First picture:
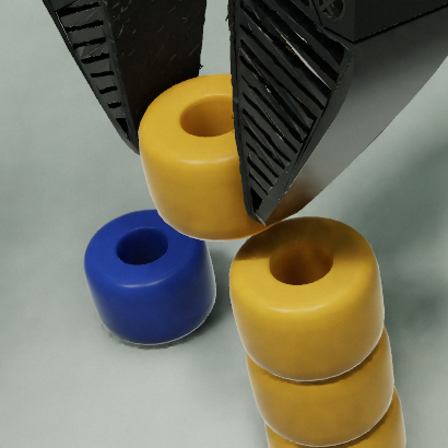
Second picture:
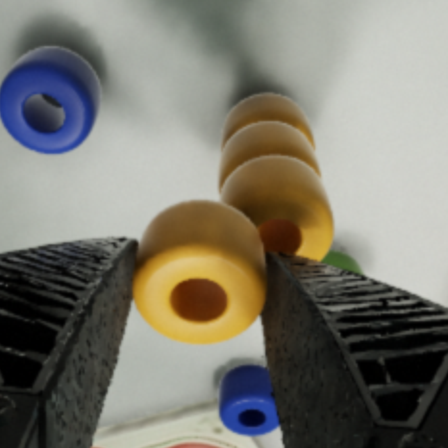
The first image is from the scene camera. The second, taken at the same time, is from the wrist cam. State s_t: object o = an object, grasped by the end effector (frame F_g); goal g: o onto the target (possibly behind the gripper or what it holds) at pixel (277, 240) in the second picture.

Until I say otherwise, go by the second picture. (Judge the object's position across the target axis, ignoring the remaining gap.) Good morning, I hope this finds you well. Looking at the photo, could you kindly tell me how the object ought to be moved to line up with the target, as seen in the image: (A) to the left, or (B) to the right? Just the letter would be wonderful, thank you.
B
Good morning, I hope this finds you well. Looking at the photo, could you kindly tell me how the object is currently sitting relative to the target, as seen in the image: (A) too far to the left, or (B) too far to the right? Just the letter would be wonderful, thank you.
A
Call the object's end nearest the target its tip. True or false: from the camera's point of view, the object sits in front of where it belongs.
True
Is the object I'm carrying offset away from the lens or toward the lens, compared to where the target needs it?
It's offset toward the lens.
